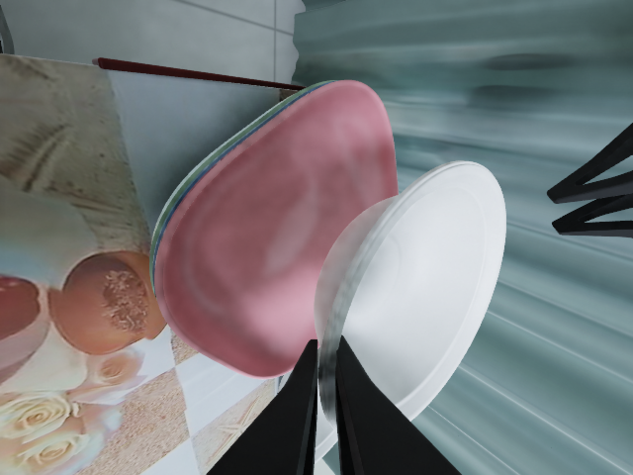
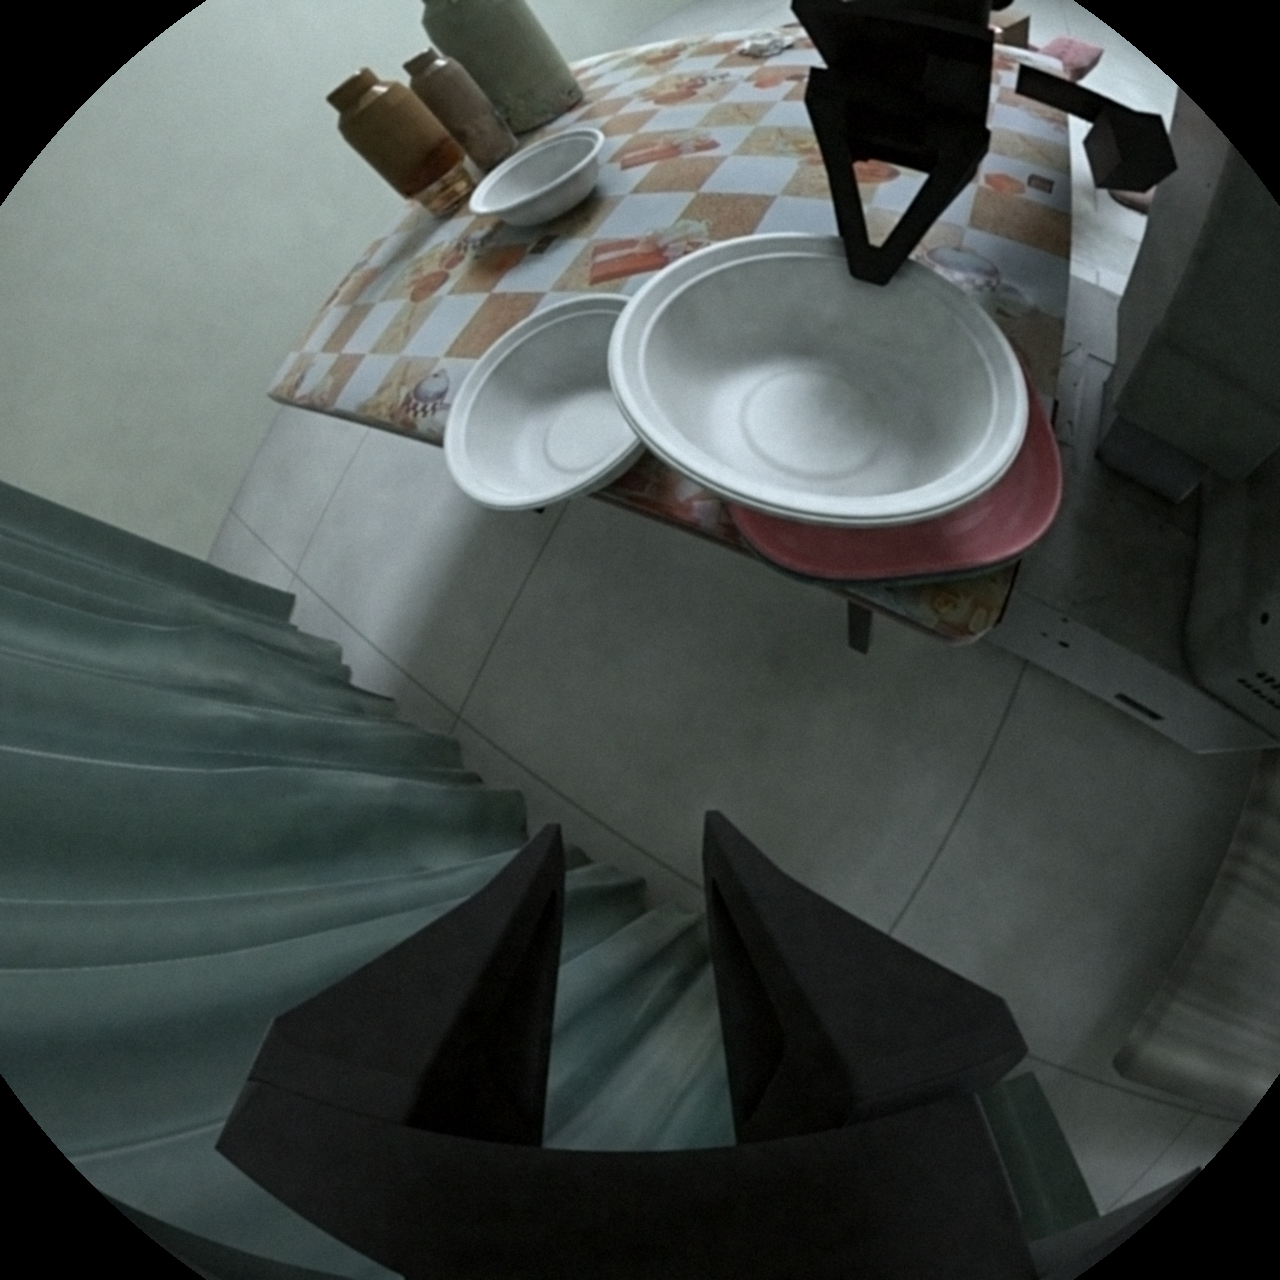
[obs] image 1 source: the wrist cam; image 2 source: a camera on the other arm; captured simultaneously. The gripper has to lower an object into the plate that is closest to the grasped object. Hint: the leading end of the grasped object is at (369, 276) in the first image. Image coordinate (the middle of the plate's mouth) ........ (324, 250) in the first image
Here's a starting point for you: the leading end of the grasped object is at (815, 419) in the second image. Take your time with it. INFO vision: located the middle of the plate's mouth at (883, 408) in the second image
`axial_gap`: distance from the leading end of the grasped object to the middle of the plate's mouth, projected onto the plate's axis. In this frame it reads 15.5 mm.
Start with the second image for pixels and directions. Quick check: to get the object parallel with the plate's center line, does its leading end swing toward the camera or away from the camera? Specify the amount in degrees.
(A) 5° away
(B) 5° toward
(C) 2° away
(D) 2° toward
A
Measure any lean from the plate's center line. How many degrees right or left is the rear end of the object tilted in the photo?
11° right.
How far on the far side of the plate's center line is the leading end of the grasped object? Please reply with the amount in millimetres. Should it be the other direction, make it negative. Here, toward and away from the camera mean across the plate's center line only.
-16.1
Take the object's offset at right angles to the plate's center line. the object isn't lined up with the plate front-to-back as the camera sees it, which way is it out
forward, toward the camera
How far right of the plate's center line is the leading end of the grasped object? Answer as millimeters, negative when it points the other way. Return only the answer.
-27.5
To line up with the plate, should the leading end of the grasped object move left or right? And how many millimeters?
27.5 mm right
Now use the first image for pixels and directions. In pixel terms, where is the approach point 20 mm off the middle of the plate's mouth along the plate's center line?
(353, 266)
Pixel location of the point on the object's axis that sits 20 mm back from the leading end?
(396, 290)
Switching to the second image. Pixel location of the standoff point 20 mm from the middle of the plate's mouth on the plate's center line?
(883, 378)
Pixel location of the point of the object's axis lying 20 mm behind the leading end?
(819, 384)
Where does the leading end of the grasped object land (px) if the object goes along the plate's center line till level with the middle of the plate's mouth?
(819, 441)
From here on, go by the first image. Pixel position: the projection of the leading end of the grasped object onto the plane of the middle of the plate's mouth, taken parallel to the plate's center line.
(348, 264)
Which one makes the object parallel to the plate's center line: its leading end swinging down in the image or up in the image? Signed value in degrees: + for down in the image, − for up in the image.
-1
